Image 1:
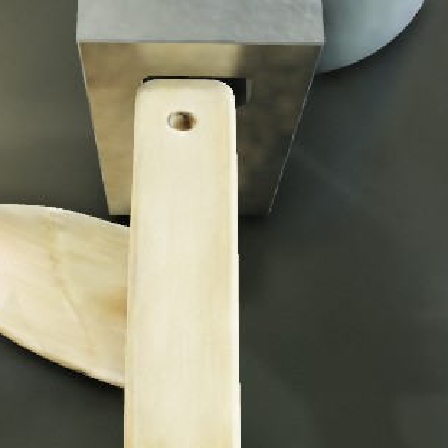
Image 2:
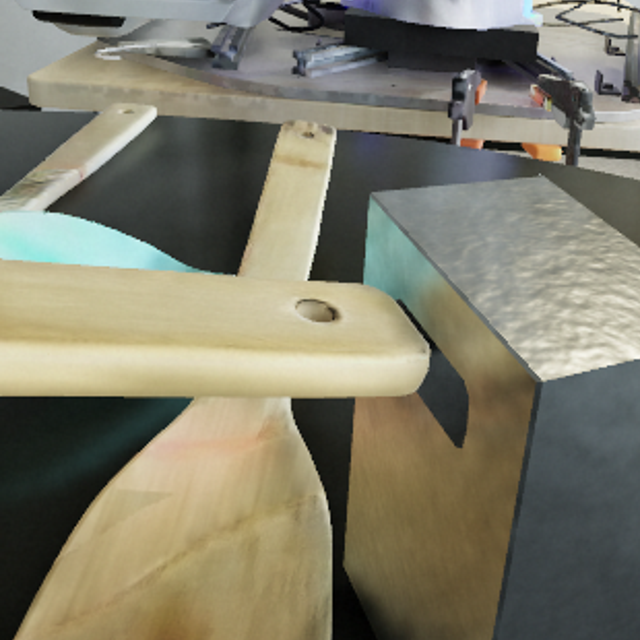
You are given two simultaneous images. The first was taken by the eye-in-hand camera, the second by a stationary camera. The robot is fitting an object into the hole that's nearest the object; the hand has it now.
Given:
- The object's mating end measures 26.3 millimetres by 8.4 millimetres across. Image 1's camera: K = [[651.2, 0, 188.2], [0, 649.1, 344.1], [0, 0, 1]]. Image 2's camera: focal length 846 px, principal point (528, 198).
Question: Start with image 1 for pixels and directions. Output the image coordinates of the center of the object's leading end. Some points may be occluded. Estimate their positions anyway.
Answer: (185, 86)
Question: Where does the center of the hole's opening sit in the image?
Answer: (195, 92)
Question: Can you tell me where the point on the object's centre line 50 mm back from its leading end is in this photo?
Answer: (184, 238)
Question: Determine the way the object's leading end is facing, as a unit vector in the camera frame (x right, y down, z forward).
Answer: [0.00, -0.89, 0.45]
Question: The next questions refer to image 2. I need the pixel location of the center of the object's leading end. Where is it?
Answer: (409, 336)
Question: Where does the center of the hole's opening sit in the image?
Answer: (426, 369)
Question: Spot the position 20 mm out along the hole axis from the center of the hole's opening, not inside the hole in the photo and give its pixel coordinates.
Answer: (308, 394)
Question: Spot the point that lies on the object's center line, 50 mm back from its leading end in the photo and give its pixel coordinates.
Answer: (72, 336)
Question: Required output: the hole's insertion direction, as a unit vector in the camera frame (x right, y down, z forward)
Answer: [0.85, -0.09, 0.51]
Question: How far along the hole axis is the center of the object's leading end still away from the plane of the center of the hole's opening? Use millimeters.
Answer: 2 mm
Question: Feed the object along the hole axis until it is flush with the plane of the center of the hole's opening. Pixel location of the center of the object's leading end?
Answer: (421, 334)
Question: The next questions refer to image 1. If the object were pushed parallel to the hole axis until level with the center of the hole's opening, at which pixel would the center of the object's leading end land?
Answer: (185, 80)
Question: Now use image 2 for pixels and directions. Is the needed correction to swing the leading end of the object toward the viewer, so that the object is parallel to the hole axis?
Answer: Yes
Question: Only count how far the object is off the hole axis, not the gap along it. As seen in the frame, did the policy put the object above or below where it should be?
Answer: Above
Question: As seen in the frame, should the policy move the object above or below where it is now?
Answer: Below
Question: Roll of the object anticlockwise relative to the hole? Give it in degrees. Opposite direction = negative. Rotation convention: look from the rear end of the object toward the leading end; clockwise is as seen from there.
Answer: 1
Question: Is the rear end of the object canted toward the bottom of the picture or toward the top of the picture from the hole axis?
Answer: Up
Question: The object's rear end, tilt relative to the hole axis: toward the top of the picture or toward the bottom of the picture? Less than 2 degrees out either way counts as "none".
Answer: Up
